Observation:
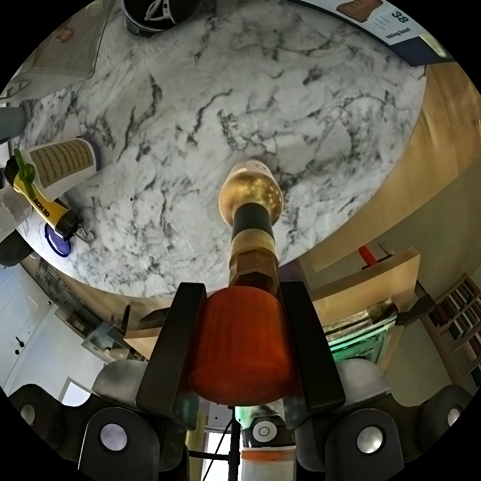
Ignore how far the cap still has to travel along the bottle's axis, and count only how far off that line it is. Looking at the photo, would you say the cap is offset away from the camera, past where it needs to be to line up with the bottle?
No
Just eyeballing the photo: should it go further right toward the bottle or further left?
It should go further right.
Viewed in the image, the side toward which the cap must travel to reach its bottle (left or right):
Right
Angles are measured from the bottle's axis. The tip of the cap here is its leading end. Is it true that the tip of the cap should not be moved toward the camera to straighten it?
No
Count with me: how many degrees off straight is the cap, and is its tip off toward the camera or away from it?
10.5 degrees, away from the camera.
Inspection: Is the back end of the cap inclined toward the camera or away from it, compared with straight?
The back end is inclined 10.5° toward the camera.
